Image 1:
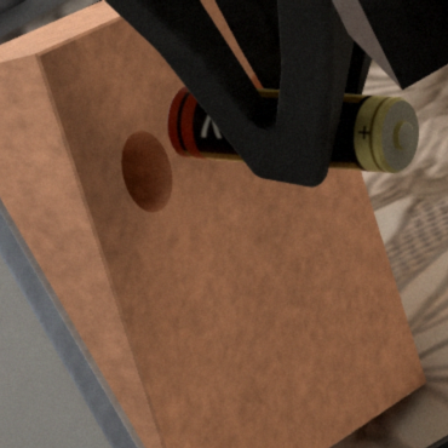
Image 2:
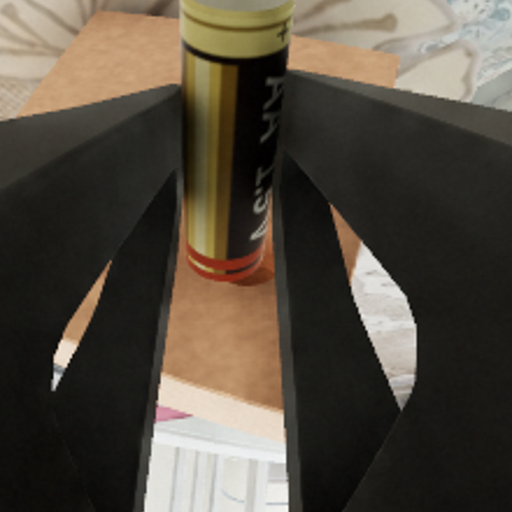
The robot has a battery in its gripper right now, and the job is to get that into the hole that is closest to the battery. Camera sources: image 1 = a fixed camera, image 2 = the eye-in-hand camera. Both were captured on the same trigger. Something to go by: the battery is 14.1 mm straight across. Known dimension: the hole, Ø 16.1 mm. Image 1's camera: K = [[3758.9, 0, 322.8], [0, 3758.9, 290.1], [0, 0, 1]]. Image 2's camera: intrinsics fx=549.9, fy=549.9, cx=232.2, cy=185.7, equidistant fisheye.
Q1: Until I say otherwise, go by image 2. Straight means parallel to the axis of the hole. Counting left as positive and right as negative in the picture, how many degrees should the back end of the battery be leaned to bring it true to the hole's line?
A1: 9°
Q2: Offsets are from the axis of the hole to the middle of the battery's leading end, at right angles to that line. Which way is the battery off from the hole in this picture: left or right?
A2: left
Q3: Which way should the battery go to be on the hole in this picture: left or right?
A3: right
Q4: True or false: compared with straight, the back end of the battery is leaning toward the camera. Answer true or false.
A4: false
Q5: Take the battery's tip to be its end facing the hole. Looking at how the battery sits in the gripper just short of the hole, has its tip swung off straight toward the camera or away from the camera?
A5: Its tip has swung 11° toward the camera.
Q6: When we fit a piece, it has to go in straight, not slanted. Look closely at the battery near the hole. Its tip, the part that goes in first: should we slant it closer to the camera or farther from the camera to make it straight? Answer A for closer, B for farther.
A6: B
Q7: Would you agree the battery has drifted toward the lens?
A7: Yes
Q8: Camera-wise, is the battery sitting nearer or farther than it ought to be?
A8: nearer
